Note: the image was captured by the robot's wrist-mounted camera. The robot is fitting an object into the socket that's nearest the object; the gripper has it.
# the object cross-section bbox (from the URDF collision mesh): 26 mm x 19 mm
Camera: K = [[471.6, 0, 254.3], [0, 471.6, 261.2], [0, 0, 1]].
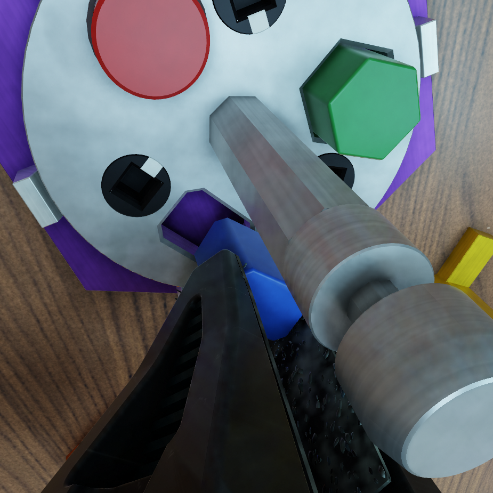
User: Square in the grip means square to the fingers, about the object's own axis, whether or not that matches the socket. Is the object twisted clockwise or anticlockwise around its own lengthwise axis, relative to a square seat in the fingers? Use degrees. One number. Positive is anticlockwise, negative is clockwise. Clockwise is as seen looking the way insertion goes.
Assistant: 7.9
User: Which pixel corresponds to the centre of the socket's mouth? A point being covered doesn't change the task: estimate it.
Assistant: [208, 232]
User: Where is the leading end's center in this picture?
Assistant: [236, 251]
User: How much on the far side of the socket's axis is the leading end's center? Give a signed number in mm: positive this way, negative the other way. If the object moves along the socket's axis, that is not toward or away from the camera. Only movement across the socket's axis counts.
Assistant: 9.2
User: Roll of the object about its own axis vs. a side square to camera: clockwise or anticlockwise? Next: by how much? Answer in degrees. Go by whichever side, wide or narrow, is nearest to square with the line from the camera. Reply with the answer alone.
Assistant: 35.3° anticlockwise
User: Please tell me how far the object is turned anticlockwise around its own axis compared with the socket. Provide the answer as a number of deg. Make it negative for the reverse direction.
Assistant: 7.8
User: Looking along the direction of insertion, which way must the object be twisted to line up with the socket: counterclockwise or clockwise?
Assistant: clockwise
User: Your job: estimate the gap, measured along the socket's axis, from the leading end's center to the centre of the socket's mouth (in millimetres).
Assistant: 3.1
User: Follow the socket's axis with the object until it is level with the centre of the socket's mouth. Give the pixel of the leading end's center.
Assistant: [234, 246]
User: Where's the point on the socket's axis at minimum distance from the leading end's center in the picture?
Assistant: [209, 236]
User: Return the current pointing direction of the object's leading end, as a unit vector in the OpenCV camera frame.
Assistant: [-0.27, -0.51, 0.82]
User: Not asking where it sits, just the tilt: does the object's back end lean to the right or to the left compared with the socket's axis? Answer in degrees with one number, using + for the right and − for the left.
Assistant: 1.2
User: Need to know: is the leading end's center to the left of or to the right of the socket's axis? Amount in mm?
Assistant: 6.4 mm right
